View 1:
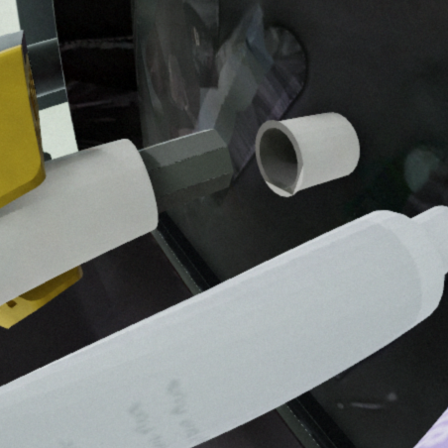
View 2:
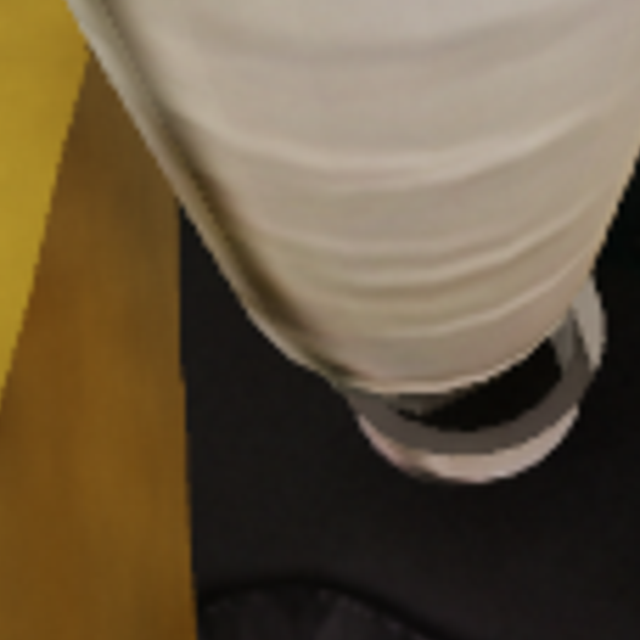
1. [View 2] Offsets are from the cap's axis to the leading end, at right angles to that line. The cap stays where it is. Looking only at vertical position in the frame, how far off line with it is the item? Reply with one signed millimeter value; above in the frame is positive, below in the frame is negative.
-3 mm
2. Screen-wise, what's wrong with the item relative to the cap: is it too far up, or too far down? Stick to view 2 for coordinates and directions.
It's too far down on the screen.
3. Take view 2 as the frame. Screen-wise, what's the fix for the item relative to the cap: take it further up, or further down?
Take it further up on the screen.
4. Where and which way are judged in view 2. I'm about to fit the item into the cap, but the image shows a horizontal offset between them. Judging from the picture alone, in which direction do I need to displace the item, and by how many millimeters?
Right, 4 mm.
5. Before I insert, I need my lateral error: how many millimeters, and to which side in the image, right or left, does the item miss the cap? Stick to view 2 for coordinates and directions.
4 mm, left
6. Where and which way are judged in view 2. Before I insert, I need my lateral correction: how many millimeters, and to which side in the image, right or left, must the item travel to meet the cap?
4 mm, right
